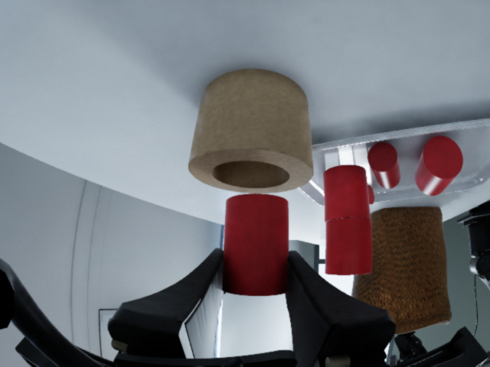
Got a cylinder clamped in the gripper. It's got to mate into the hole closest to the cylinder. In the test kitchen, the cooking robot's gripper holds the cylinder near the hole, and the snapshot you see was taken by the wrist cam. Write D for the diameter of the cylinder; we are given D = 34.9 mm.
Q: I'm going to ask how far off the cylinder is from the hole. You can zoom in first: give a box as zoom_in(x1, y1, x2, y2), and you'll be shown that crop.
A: zoom_in(170, 70, 390, 290)
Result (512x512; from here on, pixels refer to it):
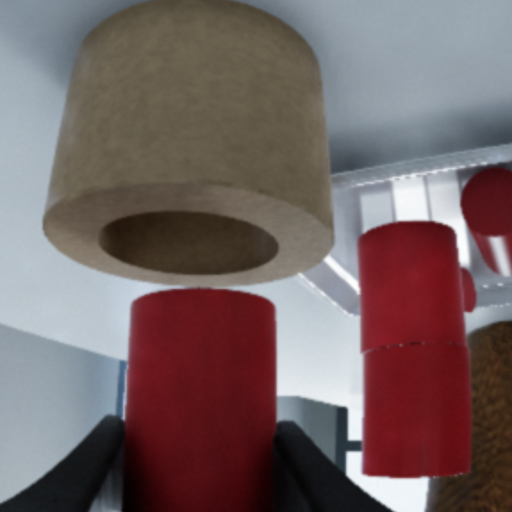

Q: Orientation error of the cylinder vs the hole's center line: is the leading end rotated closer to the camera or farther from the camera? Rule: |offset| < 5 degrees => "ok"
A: ok

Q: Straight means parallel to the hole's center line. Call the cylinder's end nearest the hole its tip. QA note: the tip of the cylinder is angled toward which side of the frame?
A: Left

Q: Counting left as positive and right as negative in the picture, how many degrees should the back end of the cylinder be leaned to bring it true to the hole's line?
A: 2°

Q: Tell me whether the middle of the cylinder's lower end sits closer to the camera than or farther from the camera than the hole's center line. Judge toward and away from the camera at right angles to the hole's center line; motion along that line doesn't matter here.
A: farther

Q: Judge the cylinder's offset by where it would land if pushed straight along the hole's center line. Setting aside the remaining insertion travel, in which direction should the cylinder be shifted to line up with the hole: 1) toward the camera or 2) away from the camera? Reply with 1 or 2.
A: 1
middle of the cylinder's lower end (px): (203, 308)
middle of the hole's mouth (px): (187, 248)
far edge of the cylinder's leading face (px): (201, 324)
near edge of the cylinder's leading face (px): (205, 286)
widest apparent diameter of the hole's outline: 182 px
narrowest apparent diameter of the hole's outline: 64 px
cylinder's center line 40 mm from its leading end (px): (198, 476)
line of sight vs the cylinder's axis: 75 degrees

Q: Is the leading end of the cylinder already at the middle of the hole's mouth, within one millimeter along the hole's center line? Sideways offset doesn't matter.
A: no
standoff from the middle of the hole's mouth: 1.04 cm
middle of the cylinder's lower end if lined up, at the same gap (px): (185, 293)
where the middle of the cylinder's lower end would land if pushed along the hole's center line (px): (205, 267)
